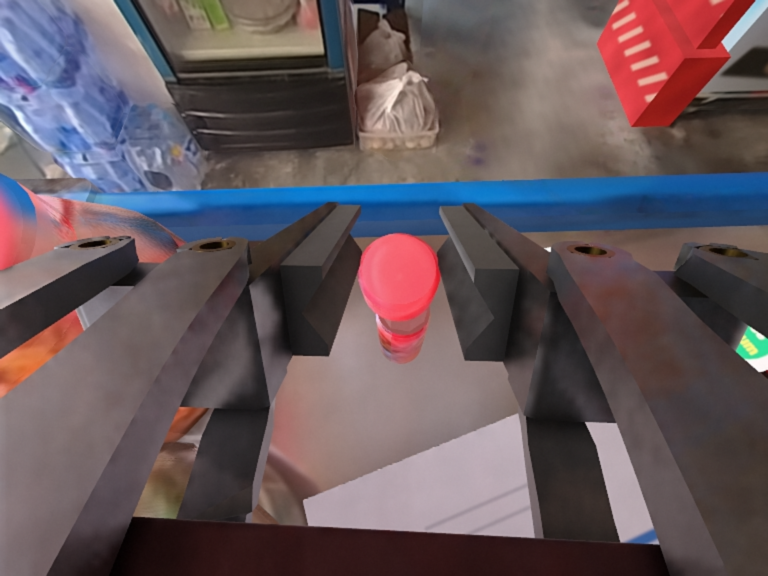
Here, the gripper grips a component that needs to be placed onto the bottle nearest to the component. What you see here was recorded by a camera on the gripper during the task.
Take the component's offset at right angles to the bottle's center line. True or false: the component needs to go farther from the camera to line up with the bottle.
True
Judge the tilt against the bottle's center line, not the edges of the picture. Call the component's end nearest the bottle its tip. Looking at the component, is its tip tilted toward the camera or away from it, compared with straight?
away
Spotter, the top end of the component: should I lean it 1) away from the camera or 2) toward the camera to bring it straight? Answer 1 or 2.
1
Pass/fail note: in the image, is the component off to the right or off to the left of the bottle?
Off to the left
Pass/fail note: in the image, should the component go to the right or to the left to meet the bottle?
To the right
